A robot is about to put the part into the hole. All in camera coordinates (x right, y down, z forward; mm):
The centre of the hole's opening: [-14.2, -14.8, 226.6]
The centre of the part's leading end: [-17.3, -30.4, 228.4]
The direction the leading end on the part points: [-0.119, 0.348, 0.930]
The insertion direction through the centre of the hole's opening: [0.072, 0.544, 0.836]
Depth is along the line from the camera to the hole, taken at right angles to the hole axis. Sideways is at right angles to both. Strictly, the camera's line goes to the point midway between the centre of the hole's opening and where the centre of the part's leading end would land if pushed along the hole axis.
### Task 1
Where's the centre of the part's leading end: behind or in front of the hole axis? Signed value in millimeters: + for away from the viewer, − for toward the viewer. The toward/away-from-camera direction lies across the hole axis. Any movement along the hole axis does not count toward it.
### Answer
14.3
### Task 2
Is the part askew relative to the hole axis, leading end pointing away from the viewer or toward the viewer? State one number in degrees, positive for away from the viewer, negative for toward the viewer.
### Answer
15
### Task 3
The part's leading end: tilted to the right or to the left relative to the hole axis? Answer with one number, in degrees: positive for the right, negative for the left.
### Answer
-8
